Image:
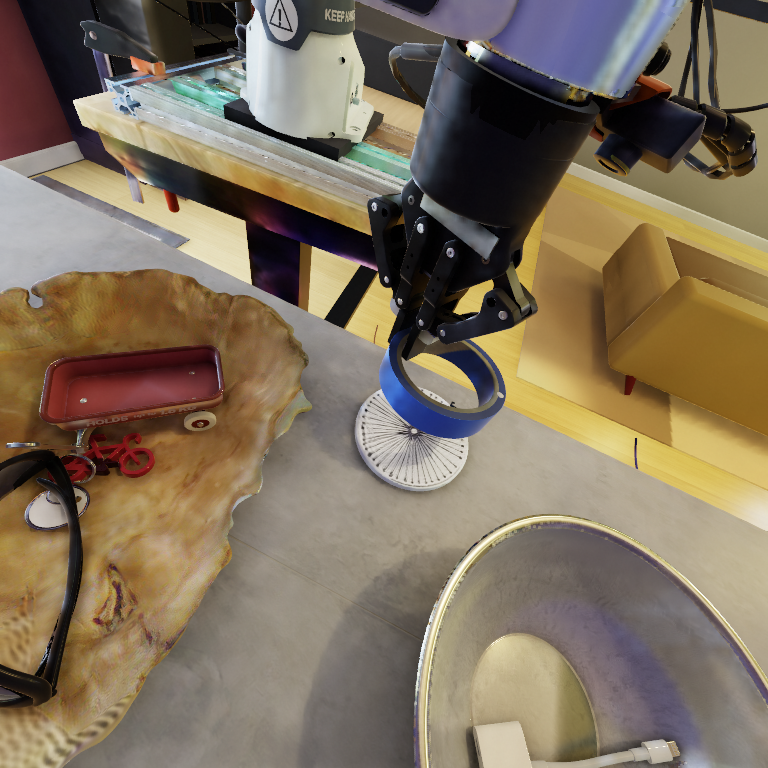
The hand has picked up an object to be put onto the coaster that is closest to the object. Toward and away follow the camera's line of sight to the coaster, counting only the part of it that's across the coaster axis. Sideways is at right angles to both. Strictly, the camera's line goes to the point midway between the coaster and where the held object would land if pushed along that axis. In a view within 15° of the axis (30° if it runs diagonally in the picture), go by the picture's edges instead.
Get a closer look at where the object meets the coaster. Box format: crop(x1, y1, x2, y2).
crop(280, 290, 530, 540)
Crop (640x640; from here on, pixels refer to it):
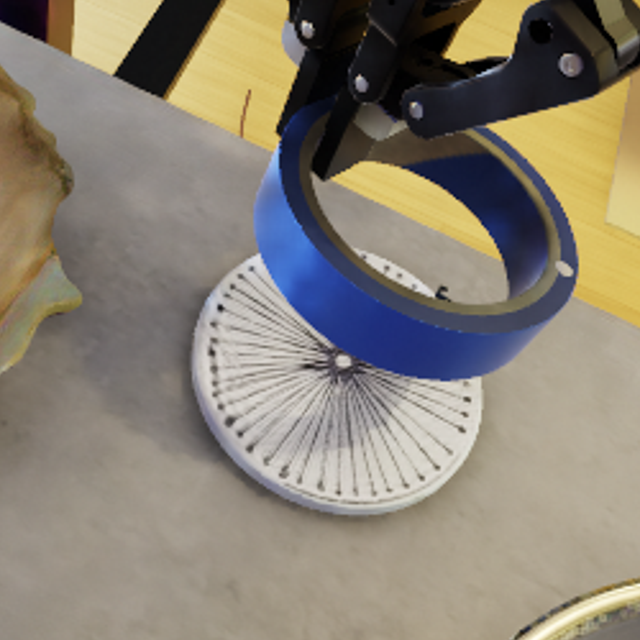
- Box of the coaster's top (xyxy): [195, 241, 482, 506]
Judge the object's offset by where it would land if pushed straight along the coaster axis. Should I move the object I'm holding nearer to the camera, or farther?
I should move it nearer.
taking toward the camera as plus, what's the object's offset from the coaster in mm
-11.3 mm
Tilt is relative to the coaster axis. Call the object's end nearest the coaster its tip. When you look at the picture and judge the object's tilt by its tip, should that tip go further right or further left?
The tip should go further right.
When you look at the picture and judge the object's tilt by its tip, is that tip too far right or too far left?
The tip is too far left.
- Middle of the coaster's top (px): [342, 361]
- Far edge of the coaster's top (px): [397, 263]
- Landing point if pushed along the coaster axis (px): [350, 335]
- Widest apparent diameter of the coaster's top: 303 px
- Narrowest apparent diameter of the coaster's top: 248 px
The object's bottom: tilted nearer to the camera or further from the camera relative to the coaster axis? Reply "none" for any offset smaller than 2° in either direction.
Nearer
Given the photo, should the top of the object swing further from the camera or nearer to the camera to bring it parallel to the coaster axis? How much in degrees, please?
Nearer, 4.9°
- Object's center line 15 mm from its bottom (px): [419, 218]
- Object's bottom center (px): [398, 249]
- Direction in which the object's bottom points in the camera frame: [-0.30, 0.62, 0.72]
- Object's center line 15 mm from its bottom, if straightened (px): [415, 220]
